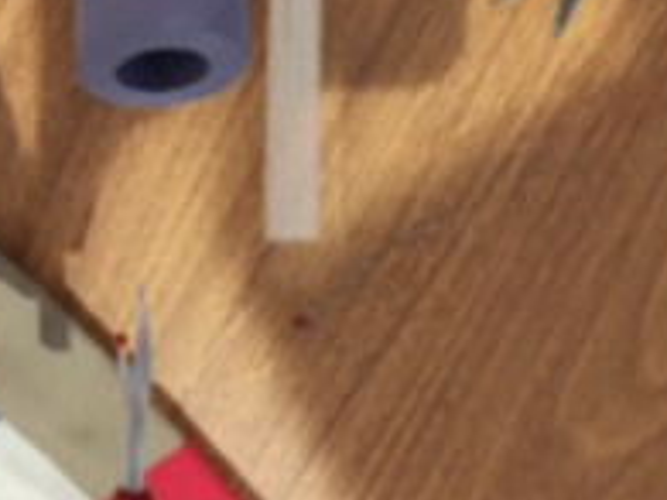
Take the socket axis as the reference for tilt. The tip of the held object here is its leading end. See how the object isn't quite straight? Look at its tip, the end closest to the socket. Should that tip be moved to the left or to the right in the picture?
Left
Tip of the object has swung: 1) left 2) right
2
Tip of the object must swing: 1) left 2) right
1
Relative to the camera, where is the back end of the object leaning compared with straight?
Away from the camera
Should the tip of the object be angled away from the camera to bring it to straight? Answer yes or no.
yes
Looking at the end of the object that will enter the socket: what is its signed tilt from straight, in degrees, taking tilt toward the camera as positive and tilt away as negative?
14.5°
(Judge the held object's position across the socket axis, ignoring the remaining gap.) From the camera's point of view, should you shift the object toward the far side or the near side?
The near side
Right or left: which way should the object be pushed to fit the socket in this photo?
It should be pushed to the right.
